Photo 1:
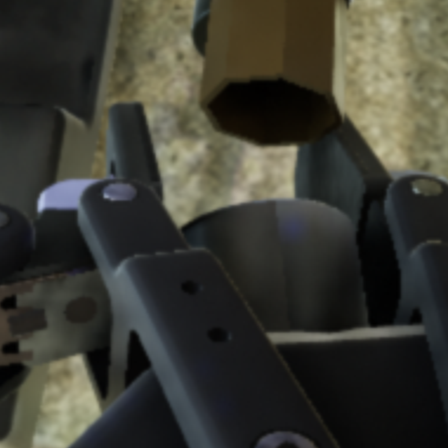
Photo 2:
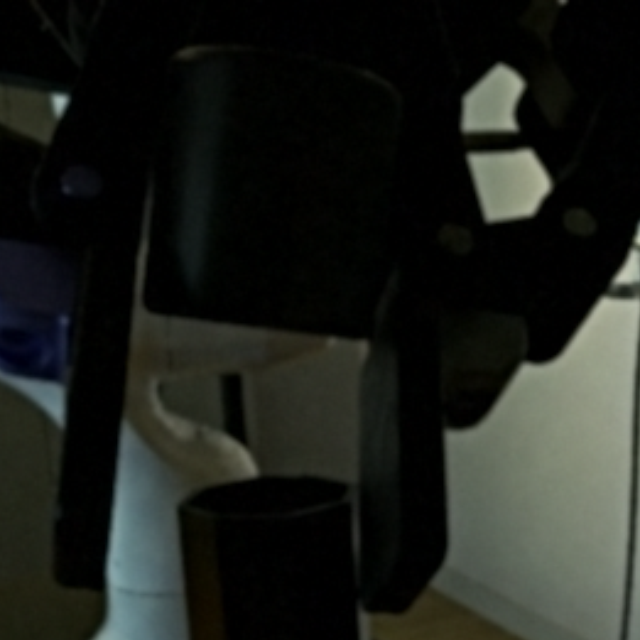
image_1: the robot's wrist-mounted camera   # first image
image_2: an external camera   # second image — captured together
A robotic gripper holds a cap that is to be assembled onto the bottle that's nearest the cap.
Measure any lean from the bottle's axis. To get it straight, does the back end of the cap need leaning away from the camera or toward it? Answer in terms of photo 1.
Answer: Away from the camera

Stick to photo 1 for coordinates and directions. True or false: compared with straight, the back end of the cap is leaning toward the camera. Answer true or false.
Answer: true

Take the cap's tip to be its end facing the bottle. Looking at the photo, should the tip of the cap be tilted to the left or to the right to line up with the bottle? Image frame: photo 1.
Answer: To the right.
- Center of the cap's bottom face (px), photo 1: [259, 237]
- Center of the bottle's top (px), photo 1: [271, 113]
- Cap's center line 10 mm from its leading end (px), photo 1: [265, 295]
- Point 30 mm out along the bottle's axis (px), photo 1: [254, 278]
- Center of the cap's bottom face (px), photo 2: [257, 327]
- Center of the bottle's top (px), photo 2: [270, 494]
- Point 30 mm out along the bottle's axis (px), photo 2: [253, 275]
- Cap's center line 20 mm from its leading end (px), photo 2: [275, 176]
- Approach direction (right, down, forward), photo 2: [0.05, 0.97, 0.22]
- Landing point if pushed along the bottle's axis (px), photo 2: [270, 494]
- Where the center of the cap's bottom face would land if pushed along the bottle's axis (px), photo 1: [271, 113]

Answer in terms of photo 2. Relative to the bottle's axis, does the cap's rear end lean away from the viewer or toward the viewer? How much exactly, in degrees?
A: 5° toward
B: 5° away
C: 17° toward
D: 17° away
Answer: B

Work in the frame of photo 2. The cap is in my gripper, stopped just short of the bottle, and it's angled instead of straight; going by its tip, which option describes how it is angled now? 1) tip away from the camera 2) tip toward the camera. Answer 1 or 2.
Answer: 2
